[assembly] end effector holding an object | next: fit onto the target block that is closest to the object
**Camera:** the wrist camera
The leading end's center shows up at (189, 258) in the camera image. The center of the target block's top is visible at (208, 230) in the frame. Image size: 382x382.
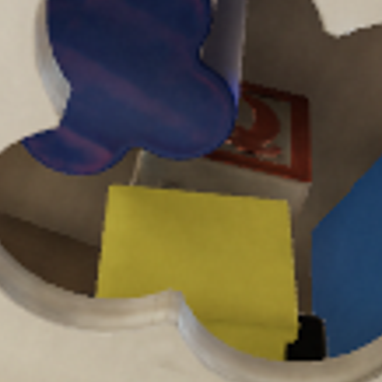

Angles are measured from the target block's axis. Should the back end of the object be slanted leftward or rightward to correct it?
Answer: It should be slanted leftward.
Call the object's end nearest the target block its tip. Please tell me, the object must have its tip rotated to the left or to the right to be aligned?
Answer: To the right.
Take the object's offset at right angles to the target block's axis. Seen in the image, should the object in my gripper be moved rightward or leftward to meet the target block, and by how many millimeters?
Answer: Rightward, 3 mm
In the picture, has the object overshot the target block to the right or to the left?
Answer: It has overshot to the left.
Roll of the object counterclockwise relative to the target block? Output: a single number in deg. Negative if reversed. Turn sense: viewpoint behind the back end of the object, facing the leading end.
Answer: 7
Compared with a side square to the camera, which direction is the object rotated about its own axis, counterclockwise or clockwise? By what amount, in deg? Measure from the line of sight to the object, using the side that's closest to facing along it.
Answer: Clockwise, 5 degrees
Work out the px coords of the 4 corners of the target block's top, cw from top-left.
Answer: (145, 141), (313, 182), (265, 309), (111, 275)
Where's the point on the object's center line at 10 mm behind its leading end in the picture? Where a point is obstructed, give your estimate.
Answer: (188, 298)
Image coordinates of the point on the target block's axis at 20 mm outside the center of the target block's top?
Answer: (201, 303)
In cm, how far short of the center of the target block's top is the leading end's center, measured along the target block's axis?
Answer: 0.8 cm
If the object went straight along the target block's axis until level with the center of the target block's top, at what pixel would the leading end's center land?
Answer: (193, 229)
